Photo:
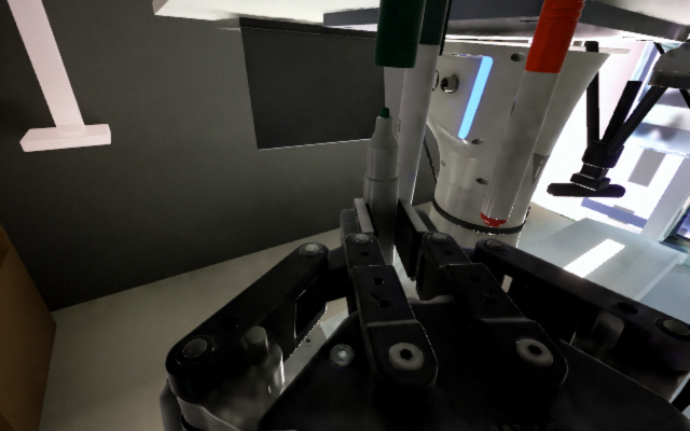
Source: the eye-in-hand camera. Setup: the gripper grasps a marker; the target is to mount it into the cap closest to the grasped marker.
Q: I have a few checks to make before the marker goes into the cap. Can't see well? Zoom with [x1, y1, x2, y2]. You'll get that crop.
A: [330, 20, 480, 170]
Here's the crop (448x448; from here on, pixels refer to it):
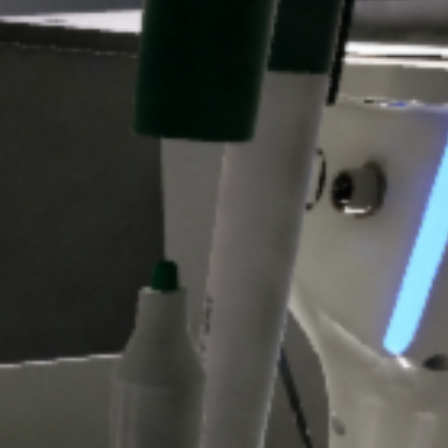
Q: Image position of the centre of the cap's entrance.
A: (192, 136)
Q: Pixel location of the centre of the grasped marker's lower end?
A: (166, 260)
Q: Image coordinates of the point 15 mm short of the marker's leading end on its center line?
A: (160, 366)
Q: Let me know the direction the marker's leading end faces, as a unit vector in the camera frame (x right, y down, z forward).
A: [-0.01, -0.89, -0.46]
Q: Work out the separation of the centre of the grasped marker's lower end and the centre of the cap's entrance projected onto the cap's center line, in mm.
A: 16.0
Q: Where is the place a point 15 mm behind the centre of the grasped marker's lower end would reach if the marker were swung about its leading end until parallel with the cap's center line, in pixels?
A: (154, 365)
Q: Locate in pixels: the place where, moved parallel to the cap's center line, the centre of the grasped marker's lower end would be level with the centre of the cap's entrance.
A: (179, 134)
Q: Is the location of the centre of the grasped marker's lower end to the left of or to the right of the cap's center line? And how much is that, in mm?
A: 1.6 mm left
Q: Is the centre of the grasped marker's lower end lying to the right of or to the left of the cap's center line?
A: left
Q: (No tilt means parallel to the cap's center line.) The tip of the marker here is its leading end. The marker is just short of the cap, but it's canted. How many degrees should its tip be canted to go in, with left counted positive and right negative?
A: -3.5°
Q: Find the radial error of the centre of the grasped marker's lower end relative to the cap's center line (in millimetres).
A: 3.5
